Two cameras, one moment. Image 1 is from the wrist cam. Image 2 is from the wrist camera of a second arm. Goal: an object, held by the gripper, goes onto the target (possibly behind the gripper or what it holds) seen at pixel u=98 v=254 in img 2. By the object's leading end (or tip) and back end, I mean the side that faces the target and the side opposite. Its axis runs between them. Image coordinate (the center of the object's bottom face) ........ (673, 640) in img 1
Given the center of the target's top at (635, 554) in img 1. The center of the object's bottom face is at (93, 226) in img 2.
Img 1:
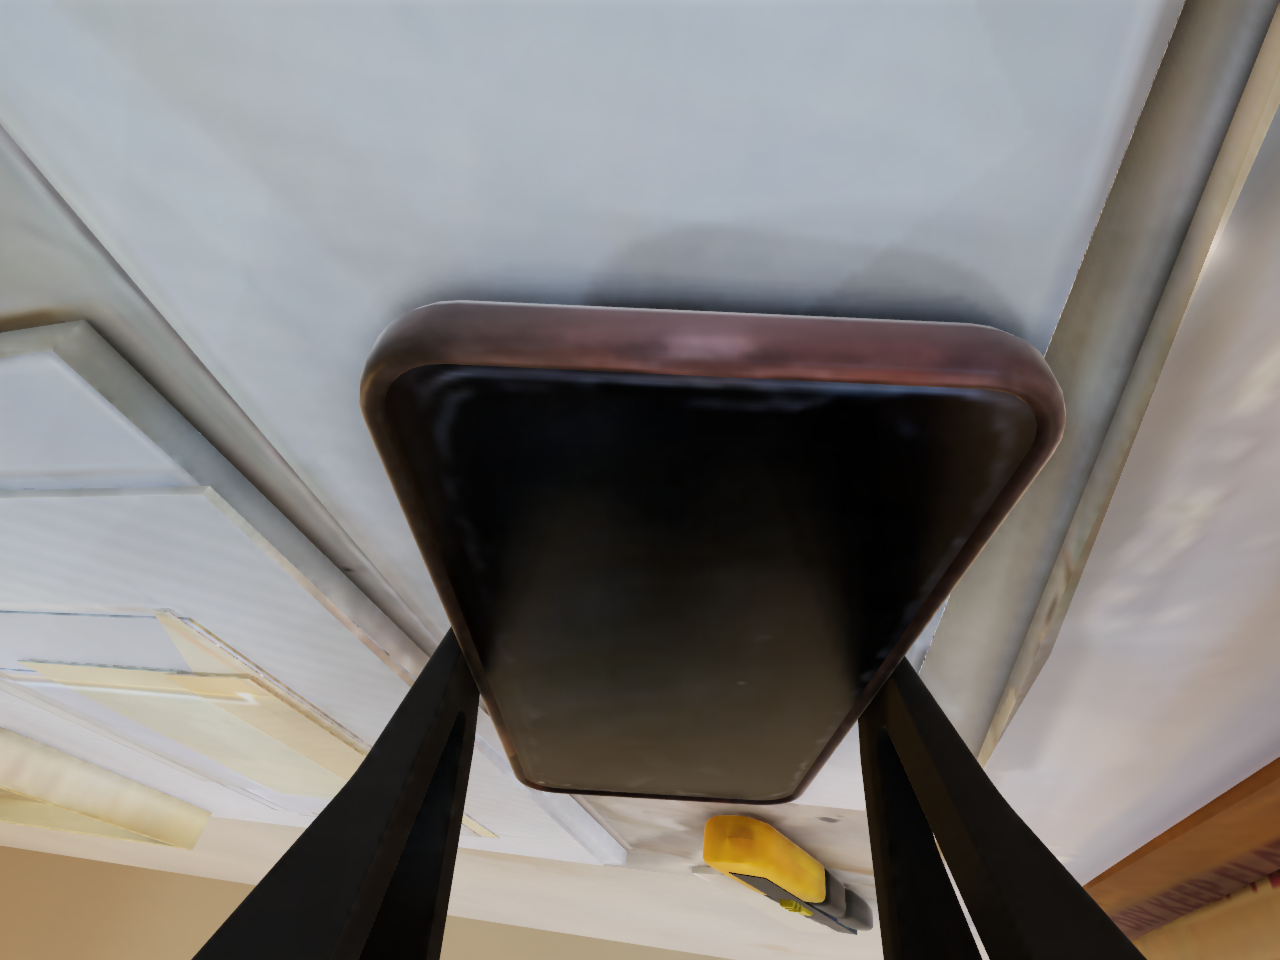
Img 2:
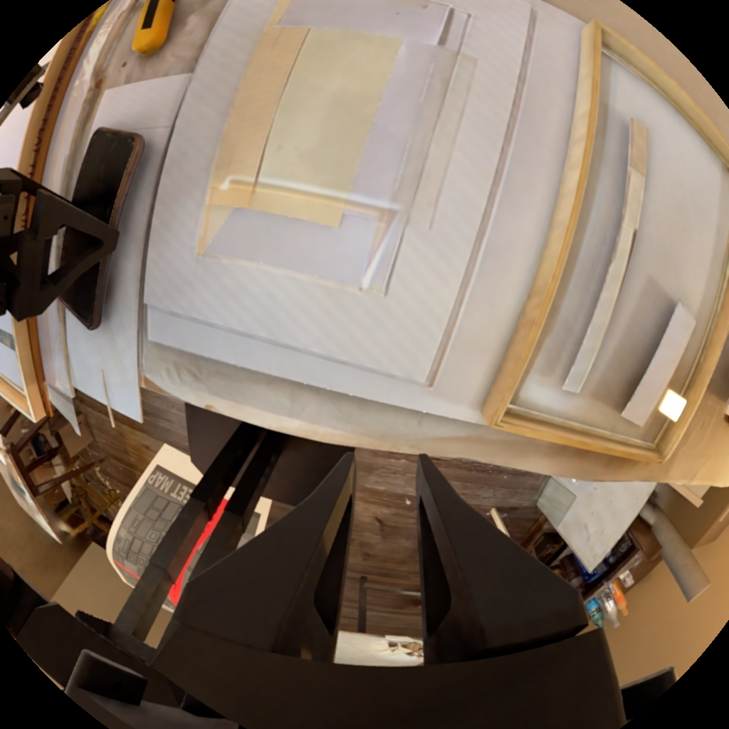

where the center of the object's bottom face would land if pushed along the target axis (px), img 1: (675, 617)
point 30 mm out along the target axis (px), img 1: (603, 730)
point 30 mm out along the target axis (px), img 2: (69, 258)

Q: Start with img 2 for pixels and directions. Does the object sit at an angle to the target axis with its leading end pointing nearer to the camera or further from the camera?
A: nearer

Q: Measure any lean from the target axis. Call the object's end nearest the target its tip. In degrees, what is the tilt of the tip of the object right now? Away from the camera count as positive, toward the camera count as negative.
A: -5.2°
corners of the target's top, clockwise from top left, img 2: (102, 89), (194, 72), (142, 426), (72, 386)
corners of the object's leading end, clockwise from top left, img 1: (360, 288), (1074, 320), (790, 772), (526, 756)

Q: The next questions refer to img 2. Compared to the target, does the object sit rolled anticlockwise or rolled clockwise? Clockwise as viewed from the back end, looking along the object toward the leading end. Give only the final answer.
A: clockwise

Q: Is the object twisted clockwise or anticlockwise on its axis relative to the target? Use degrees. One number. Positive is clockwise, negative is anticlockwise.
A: 10.7

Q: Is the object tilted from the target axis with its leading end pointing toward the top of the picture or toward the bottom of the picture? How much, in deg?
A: 1.3° down

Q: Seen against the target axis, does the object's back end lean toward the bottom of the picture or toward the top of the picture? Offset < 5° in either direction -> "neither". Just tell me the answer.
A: neither
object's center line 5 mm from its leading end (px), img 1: (672, 665)
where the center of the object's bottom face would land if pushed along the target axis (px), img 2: (98, 226)
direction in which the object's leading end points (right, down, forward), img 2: [0.15, -0.33, 0.93]

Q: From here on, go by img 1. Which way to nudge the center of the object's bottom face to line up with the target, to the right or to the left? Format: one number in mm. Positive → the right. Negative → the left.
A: -9.0

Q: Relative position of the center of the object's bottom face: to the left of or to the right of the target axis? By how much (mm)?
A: 9.0 mm right

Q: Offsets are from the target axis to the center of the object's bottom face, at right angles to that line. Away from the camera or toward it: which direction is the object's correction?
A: Toward the camera.

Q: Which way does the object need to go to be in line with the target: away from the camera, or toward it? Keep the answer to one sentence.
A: It needs to go toward the camera.
